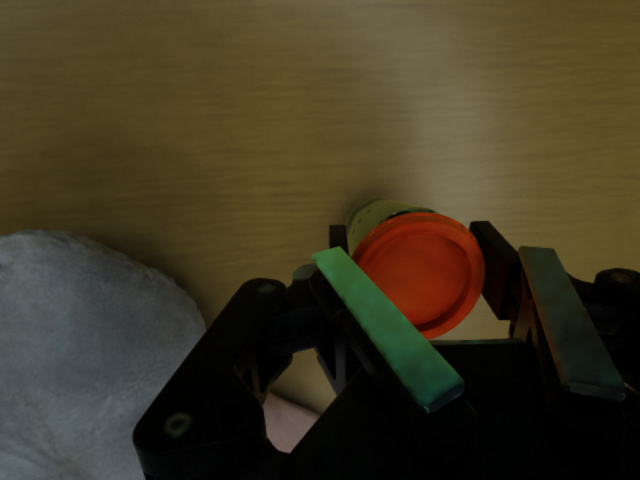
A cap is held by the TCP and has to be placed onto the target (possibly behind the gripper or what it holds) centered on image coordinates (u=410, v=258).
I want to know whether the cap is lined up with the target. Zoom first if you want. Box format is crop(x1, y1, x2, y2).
crop(310, 130, 590, 410)
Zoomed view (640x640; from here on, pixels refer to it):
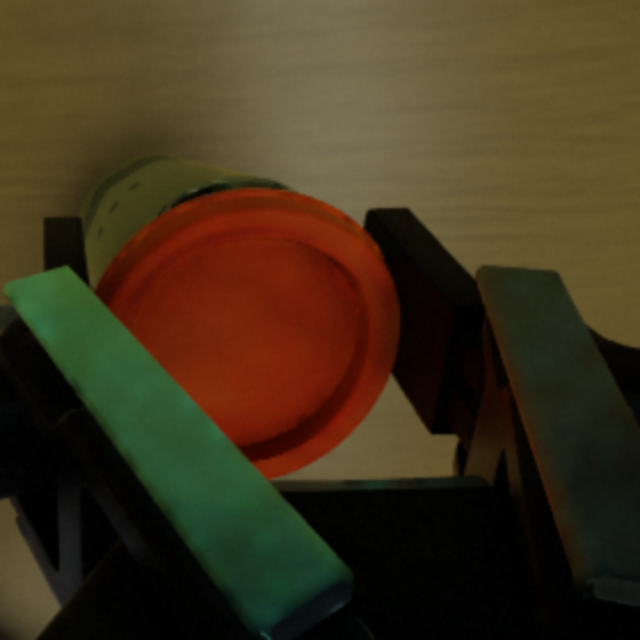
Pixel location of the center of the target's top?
[230, 294]
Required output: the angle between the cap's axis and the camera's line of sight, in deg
30 degrees
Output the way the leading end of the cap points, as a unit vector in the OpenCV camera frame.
[-0.02, -0.37, 0.93]
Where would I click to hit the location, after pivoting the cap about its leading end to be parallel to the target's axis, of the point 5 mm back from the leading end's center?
[248, 345]
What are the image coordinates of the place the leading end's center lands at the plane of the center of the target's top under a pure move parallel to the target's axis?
[198, 295]
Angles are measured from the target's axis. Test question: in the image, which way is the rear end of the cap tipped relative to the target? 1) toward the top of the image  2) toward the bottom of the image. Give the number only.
2
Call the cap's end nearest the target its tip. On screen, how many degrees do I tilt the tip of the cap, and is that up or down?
7°, down
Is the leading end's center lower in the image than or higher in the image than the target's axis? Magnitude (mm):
Lower, 0.1 mm
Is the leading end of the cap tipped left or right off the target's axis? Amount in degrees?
Right, 5 degrees
